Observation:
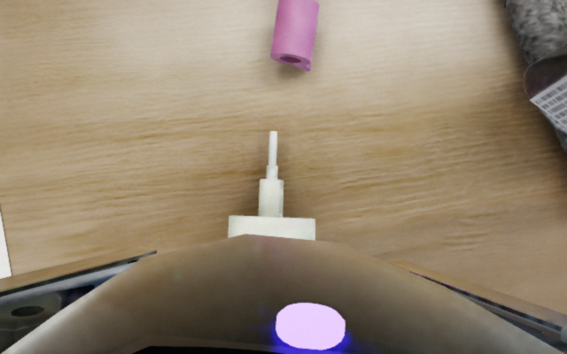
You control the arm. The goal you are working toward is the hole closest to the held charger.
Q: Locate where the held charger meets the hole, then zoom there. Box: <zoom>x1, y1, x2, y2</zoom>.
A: <zoom>220, 40, 400, 220</zoom>
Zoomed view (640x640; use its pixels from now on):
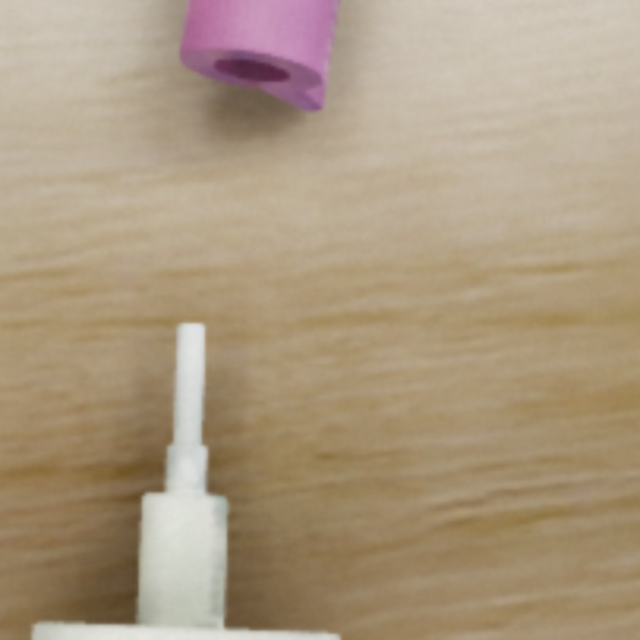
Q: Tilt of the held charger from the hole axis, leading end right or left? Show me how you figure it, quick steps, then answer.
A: Leading end at (191, 327)
30 mm back along its center line: (182, 546)
If it were straight, that would be at (157, 546)
The difference has a component of 24.3 px right
At about 7.54 px/mm, that's 24.3 / 7.54 = 3.2 mm
Its rear end leans asin(3.2 / 30) = 6° that way, so its leading end points left
Answer: Left
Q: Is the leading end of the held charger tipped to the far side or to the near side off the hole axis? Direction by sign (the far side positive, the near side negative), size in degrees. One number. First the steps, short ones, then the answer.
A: If it were straight, the held charger would be seen about 87° from end-on
It's seen about 72° from end-on
Its rear end leans 87 - 72 = 15° to the near side, so its leading end points to the far side
Answer: 15
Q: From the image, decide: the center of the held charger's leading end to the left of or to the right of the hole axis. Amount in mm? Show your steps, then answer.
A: Leading end at (191, 327), hole at (251, 70)
Gap along the axis ≈ 34.4 mm
Pushed straight in, it lands at (230, 71)
Its miss has a component of 20.0 px left
Scale that way ≈ 7.57 px/mm
Offset = 20.0 / 7.57 = 2.6 mm
Answer: Left, 2.6 mm
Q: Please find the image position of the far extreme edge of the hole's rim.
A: (249, 79)
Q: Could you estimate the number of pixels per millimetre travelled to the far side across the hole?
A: 1.9
